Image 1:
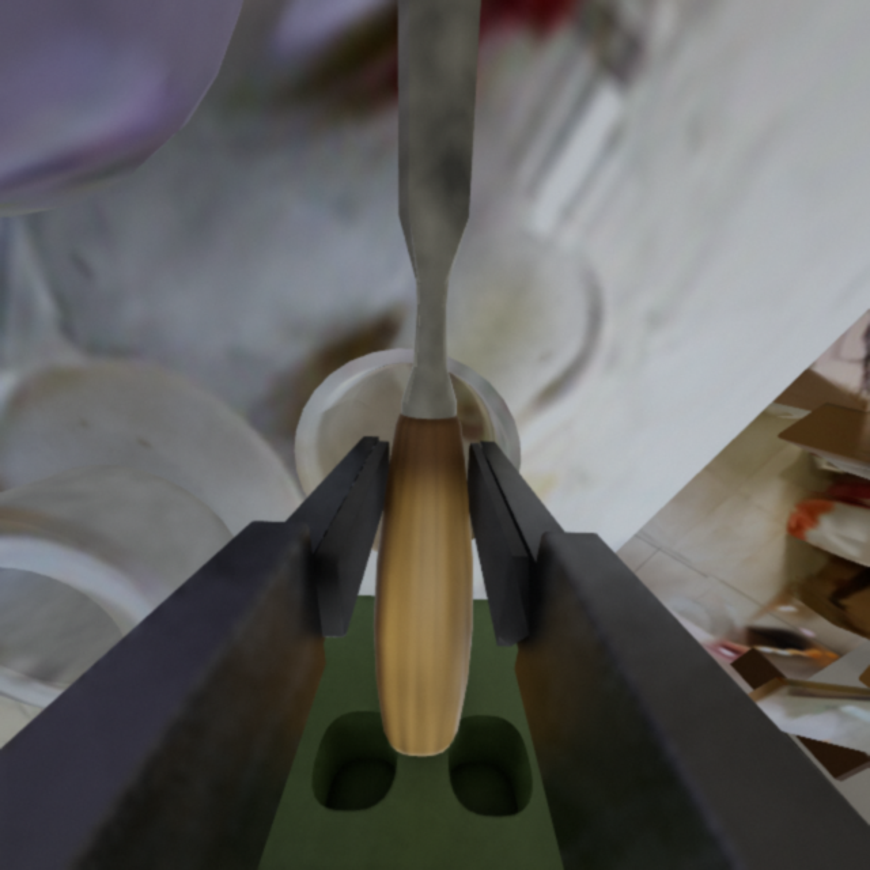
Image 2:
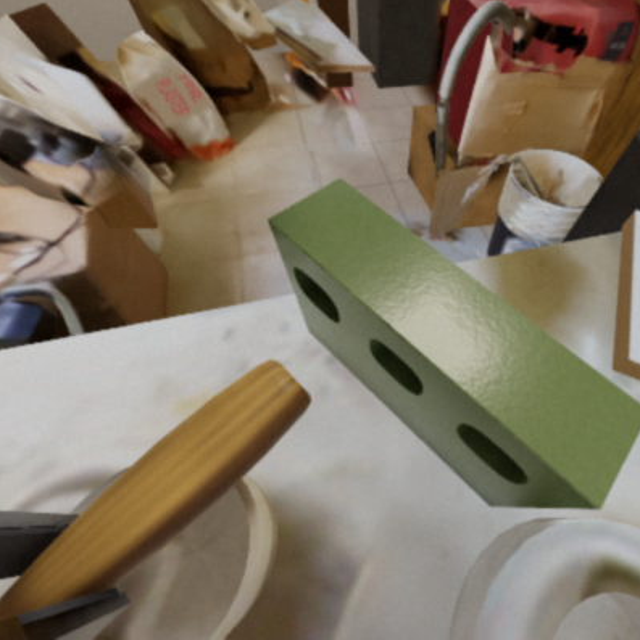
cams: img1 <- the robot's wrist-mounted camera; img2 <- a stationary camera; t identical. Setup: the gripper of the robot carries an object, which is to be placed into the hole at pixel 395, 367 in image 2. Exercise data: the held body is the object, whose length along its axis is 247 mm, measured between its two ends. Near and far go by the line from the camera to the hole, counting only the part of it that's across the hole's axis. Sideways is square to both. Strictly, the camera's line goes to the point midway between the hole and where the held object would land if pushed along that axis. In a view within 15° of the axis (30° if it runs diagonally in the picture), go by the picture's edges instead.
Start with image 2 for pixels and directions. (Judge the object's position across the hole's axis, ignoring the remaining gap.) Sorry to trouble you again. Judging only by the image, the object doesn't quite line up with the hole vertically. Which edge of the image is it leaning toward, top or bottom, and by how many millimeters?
Top, 24.8 mm
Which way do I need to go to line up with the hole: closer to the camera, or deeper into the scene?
Closer to the camera.
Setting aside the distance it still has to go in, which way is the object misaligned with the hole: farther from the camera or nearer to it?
Farther
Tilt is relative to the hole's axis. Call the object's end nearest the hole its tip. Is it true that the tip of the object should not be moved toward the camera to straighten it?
Yes
